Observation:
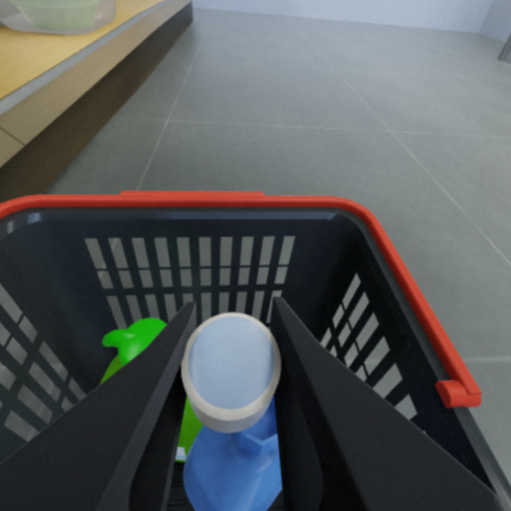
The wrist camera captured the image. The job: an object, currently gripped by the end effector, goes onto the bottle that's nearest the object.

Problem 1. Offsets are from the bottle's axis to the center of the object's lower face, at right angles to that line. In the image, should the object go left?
No

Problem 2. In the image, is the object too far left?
Yes

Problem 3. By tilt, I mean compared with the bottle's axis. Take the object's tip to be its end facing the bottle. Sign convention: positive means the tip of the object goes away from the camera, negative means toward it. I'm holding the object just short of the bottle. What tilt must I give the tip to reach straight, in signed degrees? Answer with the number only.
-5.4

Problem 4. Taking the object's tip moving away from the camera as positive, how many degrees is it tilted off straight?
5.4°

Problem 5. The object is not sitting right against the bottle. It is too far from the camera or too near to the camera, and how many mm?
Too near to the camera, by 4 mm.

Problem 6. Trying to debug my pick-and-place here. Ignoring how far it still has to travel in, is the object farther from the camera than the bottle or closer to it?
Closer

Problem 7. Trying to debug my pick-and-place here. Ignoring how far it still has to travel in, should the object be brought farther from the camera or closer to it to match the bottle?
Farther
